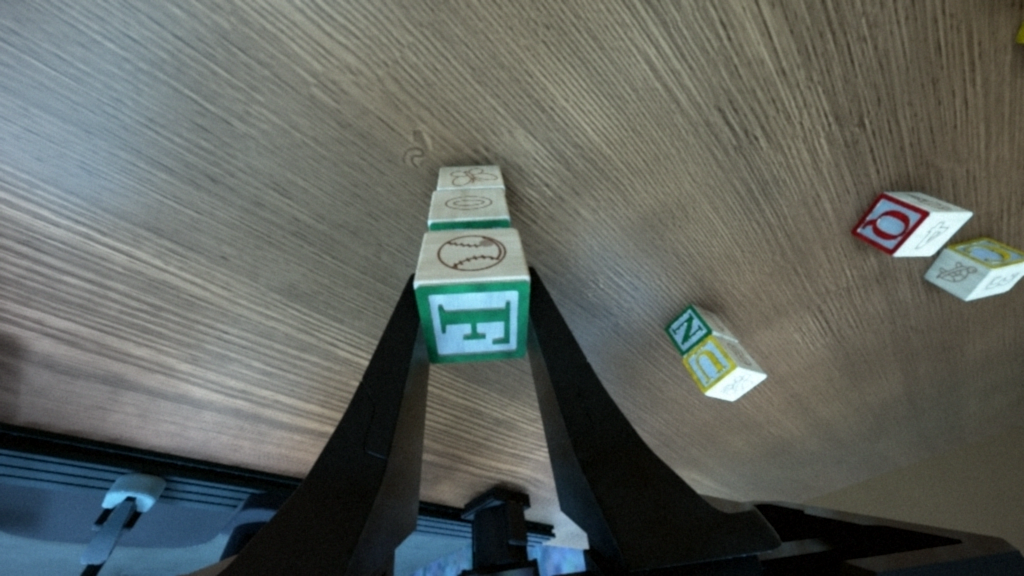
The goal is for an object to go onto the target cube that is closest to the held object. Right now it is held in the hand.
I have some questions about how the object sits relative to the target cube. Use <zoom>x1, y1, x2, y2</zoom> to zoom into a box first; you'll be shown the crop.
<zoom>360, 130, 600, 370</zoom>
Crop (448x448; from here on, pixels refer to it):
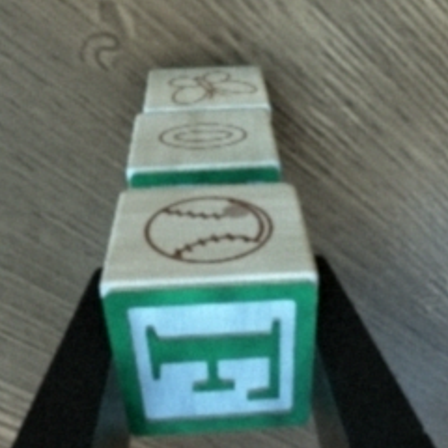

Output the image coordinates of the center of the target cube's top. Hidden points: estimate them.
(209, 234)

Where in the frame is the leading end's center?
(213, 255)

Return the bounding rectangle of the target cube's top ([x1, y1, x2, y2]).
[127, 166, 280, 294]

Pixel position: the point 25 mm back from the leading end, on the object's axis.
(215, 345)

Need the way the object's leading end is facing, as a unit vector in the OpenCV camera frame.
[-0.10, -0.60, 0.79]

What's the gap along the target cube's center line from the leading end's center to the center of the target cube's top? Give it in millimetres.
12.7 mm

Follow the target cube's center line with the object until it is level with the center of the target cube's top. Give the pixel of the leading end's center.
(211, 219)

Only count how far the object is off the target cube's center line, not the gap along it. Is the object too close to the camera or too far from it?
Too close

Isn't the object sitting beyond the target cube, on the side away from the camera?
No

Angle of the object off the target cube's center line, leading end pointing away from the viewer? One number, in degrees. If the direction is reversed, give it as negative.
1.4

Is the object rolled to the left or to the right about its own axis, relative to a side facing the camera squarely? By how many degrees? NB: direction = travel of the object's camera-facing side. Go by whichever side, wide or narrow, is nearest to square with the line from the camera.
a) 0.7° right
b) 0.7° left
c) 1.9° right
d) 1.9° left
d

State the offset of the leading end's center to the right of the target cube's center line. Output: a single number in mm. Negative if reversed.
0.5
